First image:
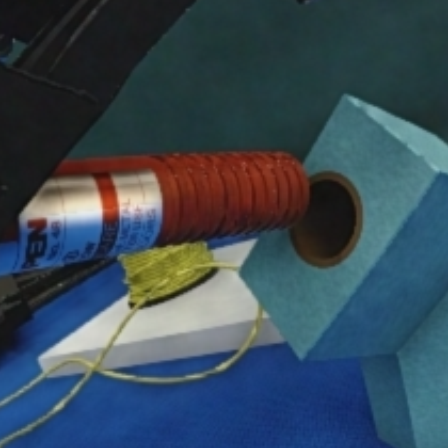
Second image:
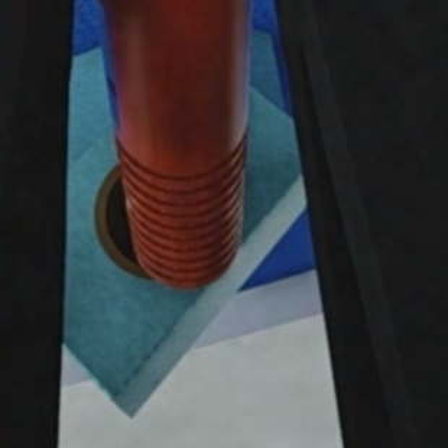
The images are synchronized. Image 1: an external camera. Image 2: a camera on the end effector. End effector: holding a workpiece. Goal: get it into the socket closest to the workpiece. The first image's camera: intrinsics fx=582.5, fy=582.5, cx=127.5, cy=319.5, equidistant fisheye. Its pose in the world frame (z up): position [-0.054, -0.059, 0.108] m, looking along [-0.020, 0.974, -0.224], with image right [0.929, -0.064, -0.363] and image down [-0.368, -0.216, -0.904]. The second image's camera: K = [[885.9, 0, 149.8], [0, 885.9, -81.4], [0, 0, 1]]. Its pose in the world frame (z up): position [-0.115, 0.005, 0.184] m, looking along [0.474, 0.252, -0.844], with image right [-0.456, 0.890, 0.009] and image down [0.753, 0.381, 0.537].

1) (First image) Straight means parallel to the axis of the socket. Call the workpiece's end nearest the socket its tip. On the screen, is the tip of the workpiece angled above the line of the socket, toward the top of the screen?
Yes
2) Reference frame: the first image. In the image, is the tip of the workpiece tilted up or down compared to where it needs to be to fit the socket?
up
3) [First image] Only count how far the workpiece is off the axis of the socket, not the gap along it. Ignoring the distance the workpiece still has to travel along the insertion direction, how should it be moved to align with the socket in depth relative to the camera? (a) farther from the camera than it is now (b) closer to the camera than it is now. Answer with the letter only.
b
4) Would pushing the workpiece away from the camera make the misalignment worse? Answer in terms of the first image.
Yes
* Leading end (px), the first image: (282, 190)
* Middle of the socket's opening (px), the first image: (323, 219)
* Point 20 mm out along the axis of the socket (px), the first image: (260, 208)
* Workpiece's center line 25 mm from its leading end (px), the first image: (195, 197)
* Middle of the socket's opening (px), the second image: (158, 211)
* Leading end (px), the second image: (186, 236)
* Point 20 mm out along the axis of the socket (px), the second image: (152, 176)
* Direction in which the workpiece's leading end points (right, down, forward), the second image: [0.05, 0.69, 0.72]
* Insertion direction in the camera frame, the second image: [0.05, 0.54, 0.84]
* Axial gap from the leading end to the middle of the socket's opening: 8.3 mm
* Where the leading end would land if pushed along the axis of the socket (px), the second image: (187, 248)
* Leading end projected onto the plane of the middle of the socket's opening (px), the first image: (307, 195)
